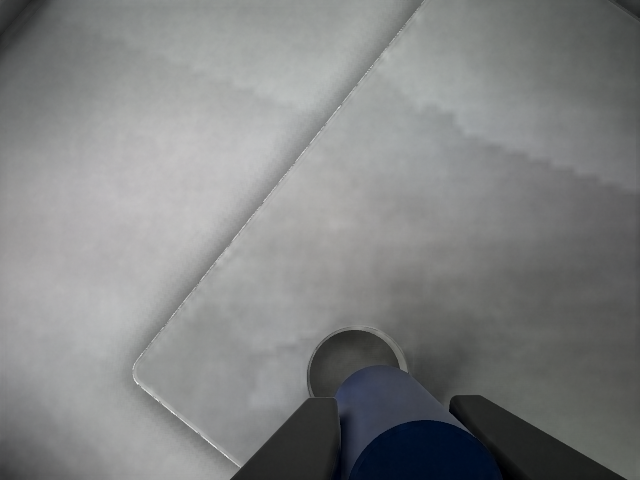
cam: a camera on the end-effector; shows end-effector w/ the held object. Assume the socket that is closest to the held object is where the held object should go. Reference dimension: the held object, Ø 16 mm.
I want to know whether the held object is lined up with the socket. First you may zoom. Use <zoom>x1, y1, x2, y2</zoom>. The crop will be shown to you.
<zoom>250, 200, 530, 480</zoom>
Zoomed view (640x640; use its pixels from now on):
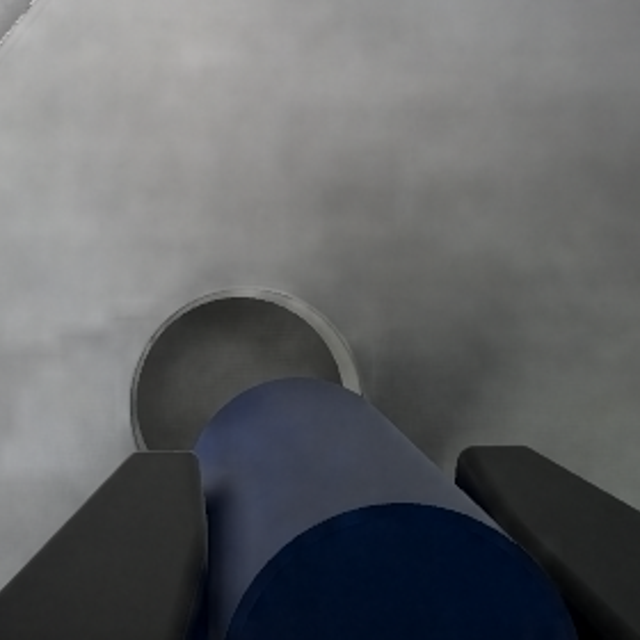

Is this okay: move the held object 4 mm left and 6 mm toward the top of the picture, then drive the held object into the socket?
Not yet. Swing the held object's tail end 6.2° toward the top of the picture, pivoting on its leading end. Then make that move, and guide it straight in.
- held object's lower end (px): [298, 490]
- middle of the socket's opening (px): [246, 405]
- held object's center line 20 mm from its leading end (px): [329, 549]
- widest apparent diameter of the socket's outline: 234 px
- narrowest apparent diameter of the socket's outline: 228 px
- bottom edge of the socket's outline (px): [247, 524]
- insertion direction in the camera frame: [0.01, 0.15, 0.99]
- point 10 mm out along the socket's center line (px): [251, 408]

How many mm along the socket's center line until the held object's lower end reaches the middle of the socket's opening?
Hard to tell when looking along the axis: about 0 to 6 mm. A side view would settle it.
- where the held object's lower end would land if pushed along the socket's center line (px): [295, 487]
